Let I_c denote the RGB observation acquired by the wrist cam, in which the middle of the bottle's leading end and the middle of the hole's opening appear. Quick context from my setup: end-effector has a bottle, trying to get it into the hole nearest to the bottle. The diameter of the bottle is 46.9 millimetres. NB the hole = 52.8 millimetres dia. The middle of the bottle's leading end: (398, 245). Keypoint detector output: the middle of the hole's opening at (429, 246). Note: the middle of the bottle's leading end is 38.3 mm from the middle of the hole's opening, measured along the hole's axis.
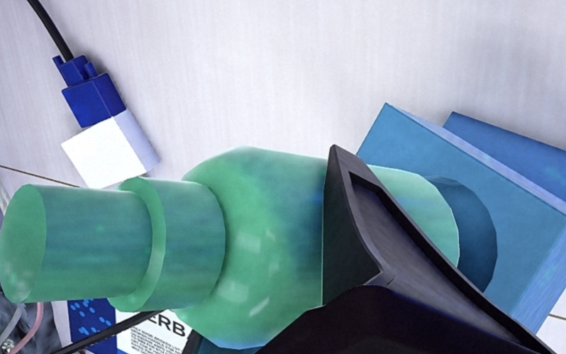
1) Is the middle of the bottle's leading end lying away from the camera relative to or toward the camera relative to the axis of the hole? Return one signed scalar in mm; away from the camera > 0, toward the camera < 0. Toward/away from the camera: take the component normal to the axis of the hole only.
-7.7
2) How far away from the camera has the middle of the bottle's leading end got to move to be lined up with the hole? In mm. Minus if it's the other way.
7.7
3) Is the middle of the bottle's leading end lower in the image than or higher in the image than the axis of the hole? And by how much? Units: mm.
0.2 mm lower
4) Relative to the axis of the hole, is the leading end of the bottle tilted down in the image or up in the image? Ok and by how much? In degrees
1 deg up
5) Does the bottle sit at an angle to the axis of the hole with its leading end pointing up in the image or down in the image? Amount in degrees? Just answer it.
1 deg up
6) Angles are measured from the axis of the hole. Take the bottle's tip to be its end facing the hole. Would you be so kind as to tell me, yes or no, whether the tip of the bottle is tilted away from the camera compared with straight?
No
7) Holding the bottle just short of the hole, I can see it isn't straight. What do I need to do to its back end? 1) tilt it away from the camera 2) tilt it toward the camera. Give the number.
2
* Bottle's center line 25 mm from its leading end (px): (345, 244)
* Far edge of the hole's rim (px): (368, 243)
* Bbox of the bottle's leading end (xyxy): [345, 172, 460, 321]
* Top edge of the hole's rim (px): (430, 175)
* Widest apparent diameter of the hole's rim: 143 px
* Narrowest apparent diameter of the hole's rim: 128 px
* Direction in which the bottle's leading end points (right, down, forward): [0.65, 0.14, 0.74]
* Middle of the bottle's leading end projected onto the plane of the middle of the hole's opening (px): (448, 247)
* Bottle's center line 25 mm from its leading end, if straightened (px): (356, 243)
